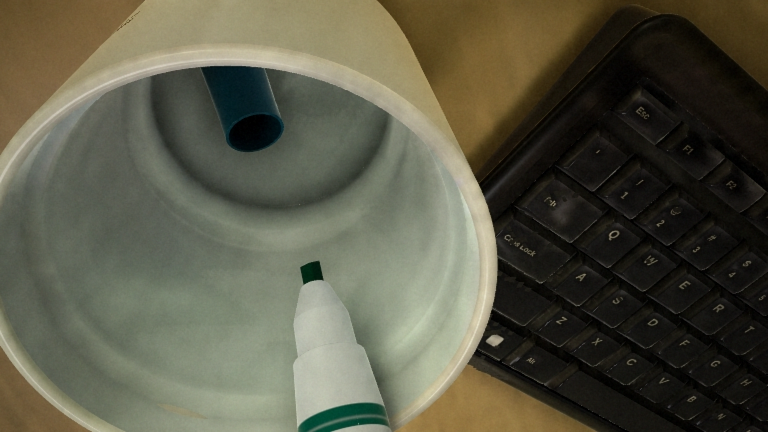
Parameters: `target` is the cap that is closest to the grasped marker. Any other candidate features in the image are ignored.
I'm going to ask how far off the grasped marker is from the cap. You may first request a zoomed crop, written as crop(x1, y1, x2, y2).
crop(130, 80, 460, 410)
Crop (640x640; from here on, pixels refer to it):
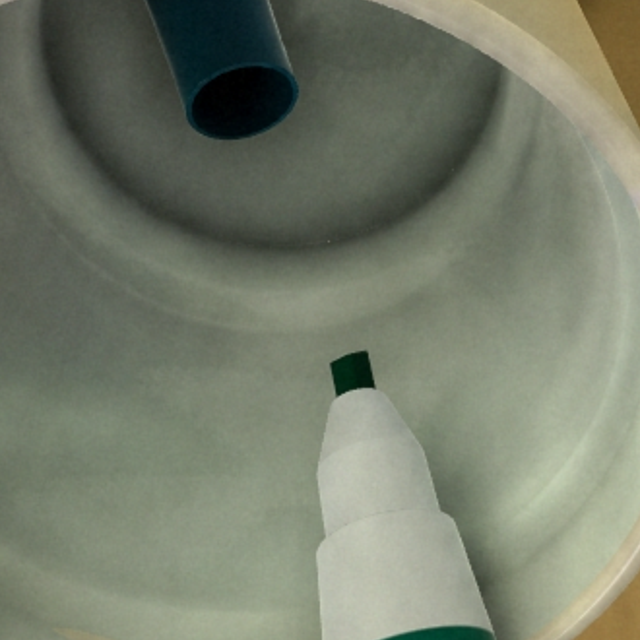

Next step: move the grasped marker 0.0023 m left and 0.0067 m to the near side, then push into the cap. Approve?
Not yet. Tilt the grasped marker's back end 6.8° right and 4.0° to the far side, pivoting on its leading end. Then make that move, and guide it straight in.
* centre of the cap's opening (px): [243, 102]
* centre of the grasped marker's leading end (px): [350, 349]
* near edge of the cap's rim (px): [231, 70]
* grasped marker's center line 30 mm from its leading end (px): [400, 589]
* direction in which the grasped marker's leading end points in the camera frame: [-0.23, -0.80, 0.55]
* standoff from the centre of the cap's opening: 0.0346 m
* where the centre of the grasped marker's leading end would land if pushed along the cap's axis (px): [271, 127]
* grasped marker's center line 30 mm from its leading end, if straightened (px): [435, 585]
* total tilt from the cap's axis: 7.9°
